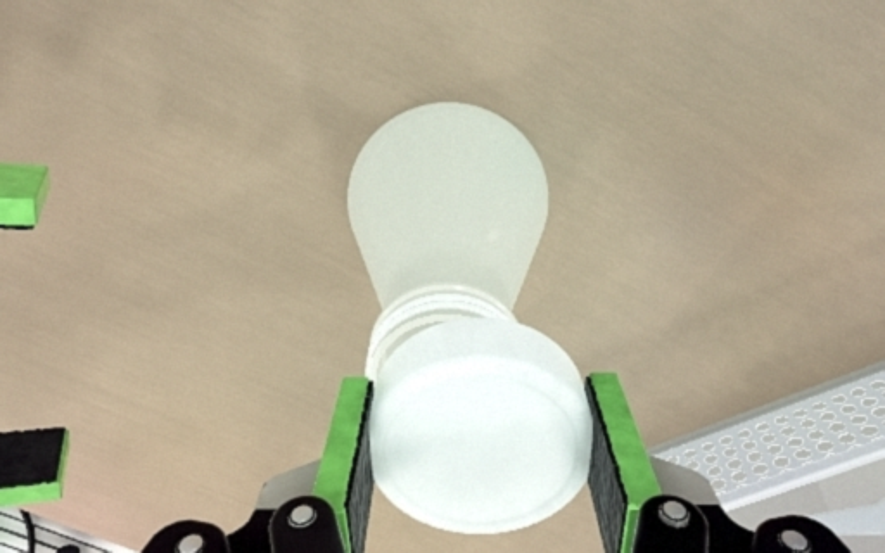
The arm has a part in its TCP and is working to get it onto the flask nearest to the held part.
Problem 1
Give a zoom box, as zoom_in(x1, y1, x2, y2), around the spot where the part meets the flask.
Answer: zoom_in(300, 153, 700, 553)
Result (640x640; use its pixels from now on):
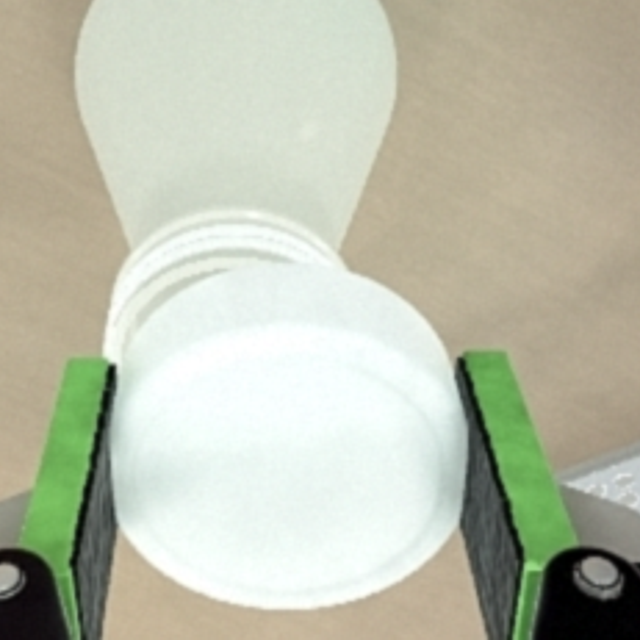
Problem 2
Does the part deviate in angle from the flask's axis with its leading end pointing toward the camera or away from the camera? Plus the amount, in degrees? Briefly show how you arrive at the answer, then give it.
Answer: Leading end at (284, 403)
10 mm back along its center line: (286, 445)
If it were straight, that would be at (286, 443)
The difference has a component of 1.6 px away from the camera
At about 5.21 px/mm, that's 1.6 / 5.21 = 0.3 mm
Its rear end leans asin(0.3 / 10) = 2° that way, so its leading end points toward the camera
Answer: toward, 2°
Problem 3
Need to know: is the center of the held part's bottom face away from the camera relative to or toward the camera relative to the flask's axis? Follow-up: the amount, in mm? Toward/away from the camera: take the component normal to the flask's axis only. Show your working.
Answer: Leading end at (284, 403), flask at (235, 368)
Gap along the axis ≈ 18.6 mm
Pushed straight on, it lands at (279, 338)
Its miss has a component of 28.4 px toward the camera
Scale that way ≈ 4.66 px/mm
Offset = 28.4 / 4.66 = 6.1 mm
Answer: toward, 6.1 mm
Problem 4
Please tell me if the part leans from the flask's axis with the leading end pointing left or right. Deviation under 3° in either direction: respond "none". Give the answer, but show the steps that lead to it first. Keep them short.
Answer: Leading end at (284, 403)
10 mm back along its center line: (286, 445)
If it were straight, that would be at (286, 443)
The difference has a component of 0.6 px left
At about 6.56 px/mm, that's 0.6 / 6.56 = 0.1 mm
Its rear end leans asin(0.1 / 10) = 1° that way, so its leading end points right
Answer: none
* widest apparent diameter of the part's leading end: 338 px
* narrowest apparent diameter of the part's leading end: 267 px
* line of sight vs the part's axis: 39°
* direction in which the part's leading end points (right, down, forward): [0.02, -0.46, 0.89]
